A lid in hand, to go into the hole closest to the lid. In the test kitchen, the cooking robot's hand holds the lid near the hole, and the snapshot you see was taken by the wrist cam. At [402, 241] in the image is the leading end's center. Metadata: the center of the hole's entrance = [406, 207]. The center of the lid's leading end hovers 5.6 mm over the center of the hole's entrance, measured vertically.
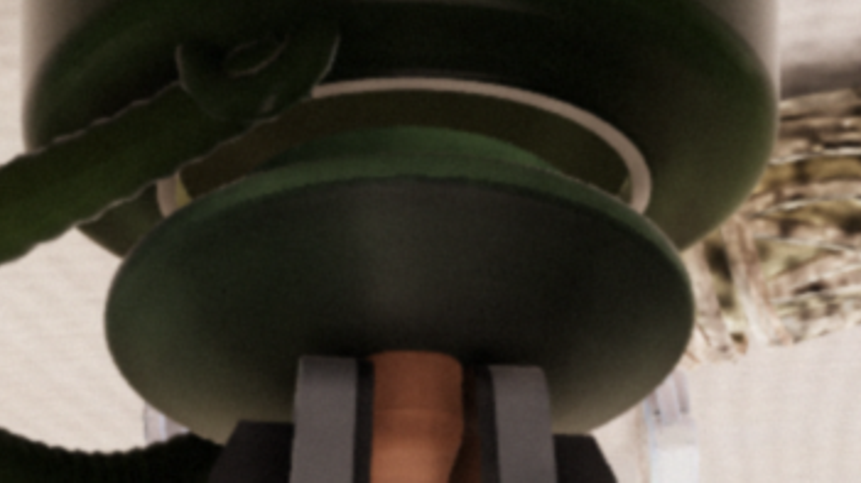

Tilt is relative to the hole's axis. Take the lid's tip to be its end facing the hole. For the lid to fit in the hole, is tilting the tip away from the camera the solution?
No
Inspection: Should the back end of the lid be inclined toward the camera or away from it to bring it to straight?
The back end should be inclined 9° away from the camera.
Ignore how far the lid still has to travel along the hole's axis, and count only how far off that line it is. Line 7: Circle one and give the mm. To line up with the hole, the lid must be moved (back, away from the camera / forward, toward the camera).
Back, away from the camera, 2.8 mm
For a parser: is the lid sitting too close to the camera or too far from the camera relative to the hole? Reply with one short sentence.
It is too close to the camera.
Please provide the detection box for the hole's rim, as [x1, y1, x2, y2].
[176, 91, 632, 291]
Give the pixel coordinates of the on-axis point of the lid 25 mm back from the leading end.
[404, 457]
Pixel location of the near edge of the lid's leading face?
[401, 123]
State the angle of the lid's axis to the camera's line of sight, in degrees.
57 deg
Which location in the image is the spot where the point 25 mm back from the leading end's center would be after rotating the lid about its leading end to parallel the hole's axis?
[403, 471]
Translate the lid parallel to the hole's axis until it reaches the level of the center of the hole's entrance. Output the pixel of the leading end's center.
[402, 196]
